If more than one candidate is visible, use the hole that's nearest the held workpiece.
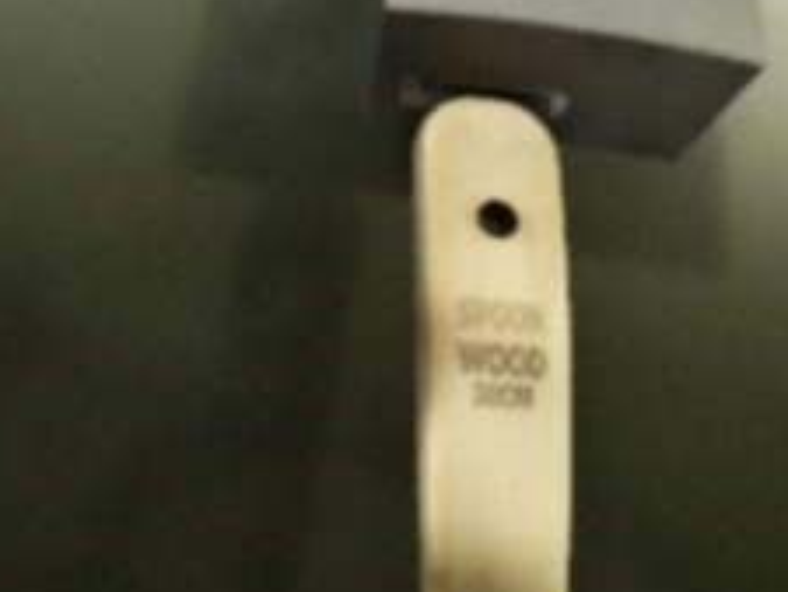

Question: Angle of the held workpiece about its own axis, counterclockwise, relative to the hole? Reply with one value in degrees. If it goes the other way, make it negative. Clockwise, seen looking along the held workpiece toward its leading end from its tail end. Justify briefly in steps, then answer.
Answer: Across its leading end, its midline runs from (441, 99) to (522, 110)
Matched to the hole, that would run from (440, 102) to (523, 108)
So it's rolled about 8° clockwise
Answer: -8
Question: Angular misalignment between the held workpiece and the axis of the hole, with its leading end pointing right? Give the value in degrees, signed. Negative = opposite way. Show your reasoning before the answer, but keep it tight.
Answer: Leading end at (482, 104)
50 mm back along its center line: (495, 419)
If it were straight, that would be at (489, 414)
The difference has a component of 6.4 px right
At about 7.23 px/mm, that's 6.4 / 7.23 = 0.9 mm
Its tail end leans asin(0.9 / 50) = 1° that way, so its leading end points left
Answer: -1
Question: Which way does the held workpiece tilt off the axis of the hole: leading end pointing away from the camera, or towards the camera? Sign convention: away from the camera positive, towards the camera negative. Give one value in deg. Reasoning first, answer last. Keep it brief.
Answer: If it were straight, the held workpiece would be seen about 60° from end-on
It's seen about 64° from end-on
Its tail end leans 64 - 60 = 4° away from the camera, so its leading end points towards the camera
Answer: -4
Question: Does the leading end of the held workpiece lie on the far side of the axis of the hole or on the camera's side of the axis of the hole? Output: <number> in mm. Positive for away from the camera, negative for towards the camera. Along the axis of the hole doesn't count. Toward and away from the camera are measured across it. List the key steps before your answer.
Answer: Leading end at (482, 104), hole at (483, 98)
Gap along the axis ≈ 1.2 mm
Pushed straight in, it lands at (482, 98)
Its miss has a component of 0.2 px towards the camera
Scale that way ≈ 3.16 px/mm
Offset = 0.2 / 3.16 = 0.1 mm
Answer: -0.1
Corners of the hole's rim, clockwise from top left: (411, 80), (563, 95), (551, 118), (405, 104)
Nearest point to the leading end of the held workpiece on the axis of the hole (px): (484, 105)
